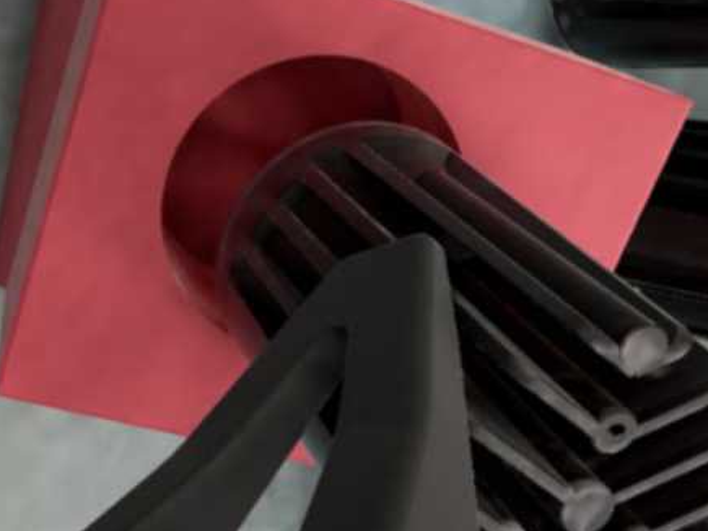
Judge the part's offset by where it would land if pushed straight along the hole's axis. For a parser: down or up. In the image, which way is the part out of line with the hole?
down

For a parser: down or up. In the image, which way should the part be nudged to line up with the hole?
up

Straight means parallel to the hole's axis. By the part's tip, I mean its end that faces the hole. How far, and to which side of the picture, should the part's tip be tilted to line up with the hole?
5° to the right

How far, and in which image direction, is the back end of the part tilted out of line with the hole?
5° to the right

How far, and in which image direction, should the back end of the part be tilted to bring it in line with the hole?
5° to the left

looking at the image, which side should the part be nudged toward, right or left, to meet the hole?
left

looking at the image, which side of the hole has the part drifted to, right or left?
right

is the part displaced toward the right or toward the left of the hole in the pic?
toward the right
